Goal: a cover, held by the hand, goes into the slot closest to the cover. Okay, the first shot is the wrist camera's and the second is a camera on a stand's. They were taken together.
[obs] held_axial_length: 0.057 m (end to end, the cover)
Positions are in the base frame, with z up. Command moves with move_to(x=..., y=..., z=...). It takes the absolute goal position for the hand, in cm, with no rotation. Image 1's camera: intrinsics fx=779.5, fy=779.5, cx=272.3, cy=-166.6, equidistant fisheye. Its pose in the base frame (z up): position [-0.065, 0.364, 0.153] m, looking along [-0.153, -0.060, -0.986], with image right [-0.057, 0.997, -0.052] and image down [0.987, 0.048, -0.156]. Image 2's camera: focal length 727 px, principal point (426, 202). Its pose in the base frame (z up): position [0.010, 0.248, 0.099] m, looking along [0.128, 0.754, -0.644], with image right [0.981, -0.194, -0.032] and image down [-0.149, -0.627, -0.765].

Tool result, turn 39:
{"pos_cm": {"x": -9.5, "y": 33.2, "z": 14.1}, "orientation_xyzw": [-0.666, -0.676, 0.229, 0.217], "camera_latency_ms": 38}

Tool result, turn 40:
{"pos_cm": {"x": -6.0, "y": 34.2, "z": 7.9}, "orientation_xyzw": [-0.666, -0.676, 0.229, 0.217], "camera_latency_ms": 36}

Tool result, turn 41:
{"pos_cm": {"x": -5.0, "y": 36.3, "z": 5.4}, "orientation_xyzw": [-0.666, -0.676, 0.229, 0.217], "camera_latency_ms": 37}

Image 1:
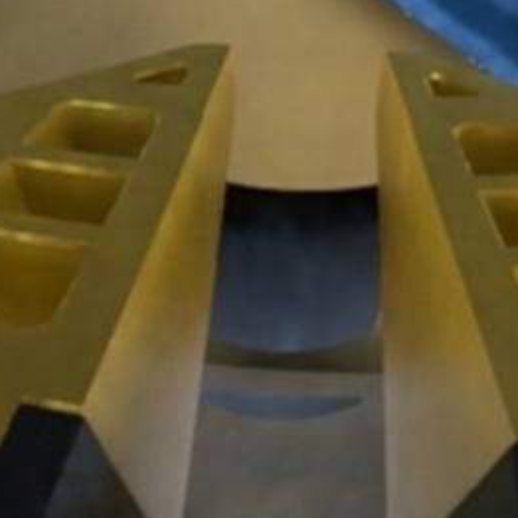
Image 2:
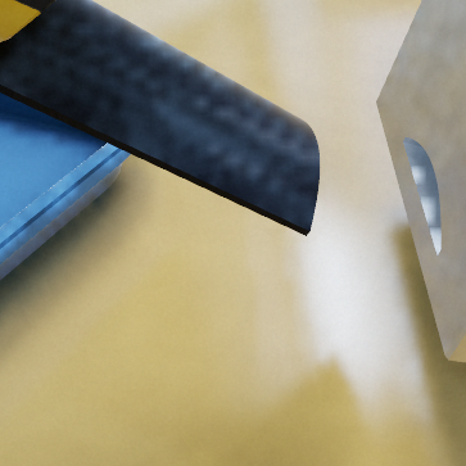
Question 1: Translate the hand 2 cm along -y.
move_to(x=-5.0, y=34.3, z=5.4)

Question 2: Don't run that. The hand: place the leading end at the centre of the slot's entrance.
move_to(x=-2.8, y=36.3, z=4.5)
